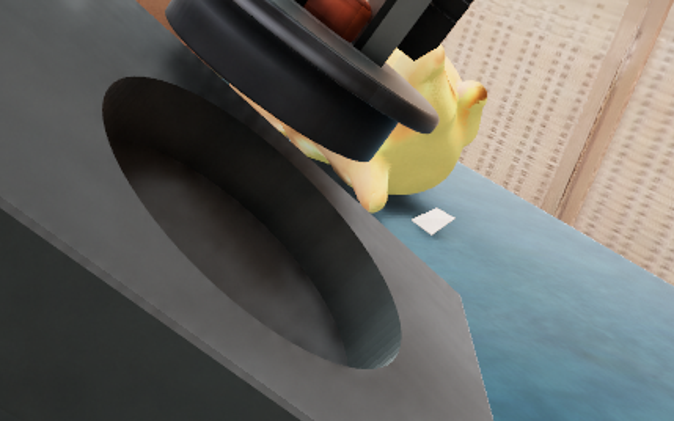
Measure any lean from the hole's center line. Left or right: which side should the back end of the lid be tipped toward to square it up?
Right

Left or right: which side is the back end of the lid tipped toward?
Left

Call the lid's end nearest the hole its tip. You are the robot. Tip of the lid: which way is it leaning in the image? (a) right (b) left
a

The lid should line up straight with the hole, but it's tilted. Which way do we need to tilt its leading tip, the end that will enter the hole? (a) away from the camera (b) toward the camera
a

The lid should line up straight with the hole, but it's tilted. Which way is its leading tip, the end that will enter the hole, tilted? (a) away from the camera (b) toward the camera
b

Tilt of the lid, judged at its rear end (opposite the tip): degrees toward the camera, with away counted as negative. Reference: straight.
-3.3°

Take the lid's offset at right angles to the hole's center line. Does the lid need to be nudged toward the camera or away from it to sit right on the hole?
Toward it

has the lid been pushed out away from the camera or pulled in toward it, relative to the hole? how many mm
pushed out away from the camera, 31.0 mm

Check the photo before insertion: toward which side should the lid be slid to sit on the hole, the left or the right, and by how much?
The right, 16.3 mm

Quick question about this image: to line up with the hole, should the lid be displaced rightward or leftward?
It should be displaced rightward.

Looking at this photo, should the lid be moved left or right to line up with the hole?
It should be moved right.
